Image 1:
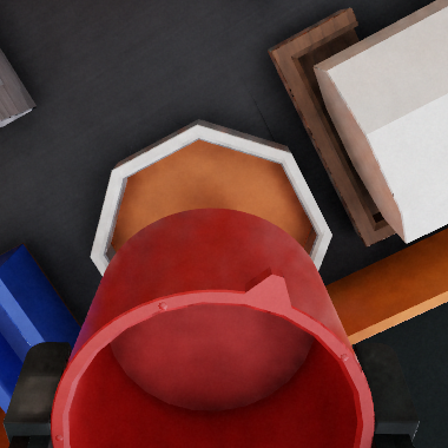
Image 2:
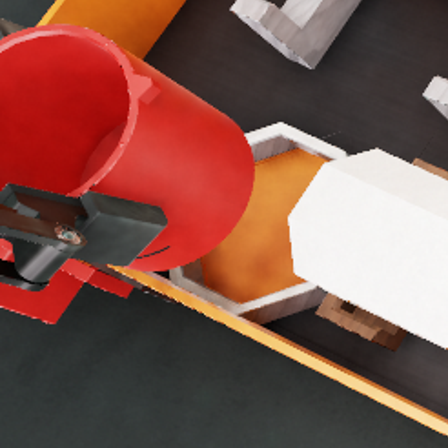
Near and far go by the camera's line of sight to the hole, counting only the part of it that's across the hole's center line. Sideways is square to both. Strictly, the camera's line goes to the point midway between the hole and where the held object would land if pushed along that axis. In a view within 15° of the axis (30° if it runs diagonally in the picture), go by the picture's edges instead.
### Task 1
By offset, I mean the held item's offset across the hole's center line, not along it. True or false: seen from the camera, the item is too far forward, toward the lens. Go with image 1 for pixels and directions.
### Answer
False

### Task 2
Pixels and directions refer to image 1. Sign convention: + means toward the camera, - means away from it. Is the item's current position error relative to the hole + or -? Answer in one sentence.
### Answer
The error is -.

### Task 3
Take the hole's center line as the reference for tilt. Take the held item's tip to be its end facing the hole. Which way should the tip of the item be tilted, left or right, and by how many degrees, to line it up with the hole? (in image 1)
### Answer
Right, 2 degrees

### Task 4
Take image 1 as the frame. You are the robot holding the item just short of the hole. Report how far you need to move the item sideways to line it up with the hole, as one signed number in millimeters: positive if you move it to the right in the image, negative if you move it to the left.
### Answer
-1.1 mm
